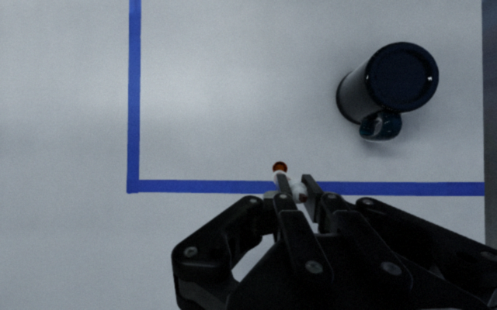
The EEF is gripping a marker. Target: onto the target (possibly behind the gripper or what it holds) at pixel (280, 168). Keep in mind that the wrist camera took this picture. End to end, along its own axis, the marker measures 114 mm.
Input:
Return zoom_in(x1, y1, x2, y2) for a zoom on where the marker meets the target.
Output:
zoom_in(220, 120, 320, 220)
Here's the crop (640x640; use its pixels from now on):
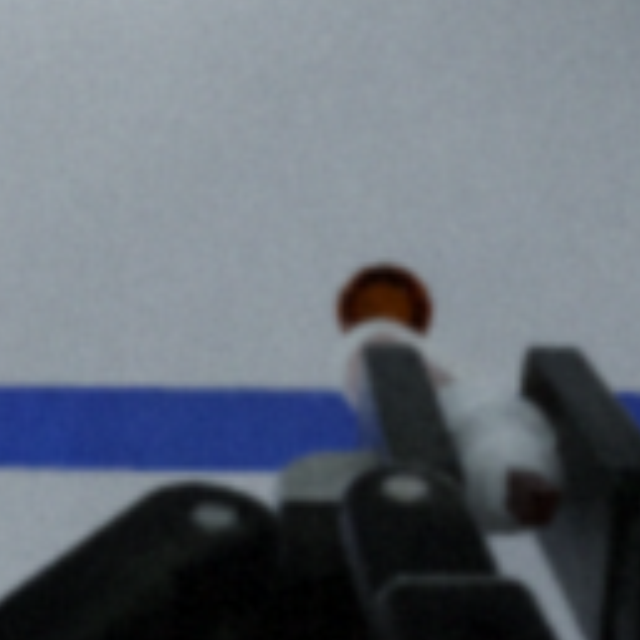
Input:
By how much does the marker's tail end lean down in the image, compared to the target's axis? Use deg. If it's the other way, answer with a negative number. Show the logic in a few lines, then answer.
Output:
Leading end at (380, 366)
50 mm back along its center line: (428, 409)
If it were straight, that would be at (413, 400)
The difference has a component of 9.0 px down in the image
At about 6.75 px/mm, that's 9.0 / 6.75 = 1.3 mm
Its tail end leans asin(1.3 / 50) = 1° that way, so its leading end points up in the image
Answer: 1
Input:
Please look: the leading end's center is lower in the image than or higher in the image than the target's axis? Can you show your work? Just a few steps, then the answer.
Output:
Leading end at (380, 366), target at (387, 312)
Gap along the axis ≈ 4.3 mm
Pushed straight on, it lands at (378, 364)
Its miss has a component of 51.4 px down in the image
Scale that way ≈ 5.26 px/mm
Offset = 51.4 / 5.26 = 9.8 mm
Answer: lower
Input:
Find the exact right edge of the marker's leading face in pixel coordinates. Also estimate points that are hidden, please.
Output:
(427, 366)
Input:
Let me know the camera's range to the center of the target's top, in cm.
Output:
25.0 cm
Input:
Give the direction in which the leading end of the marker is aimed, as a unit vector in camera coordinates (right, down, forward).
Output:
[0.01, -0.02, 1.00]
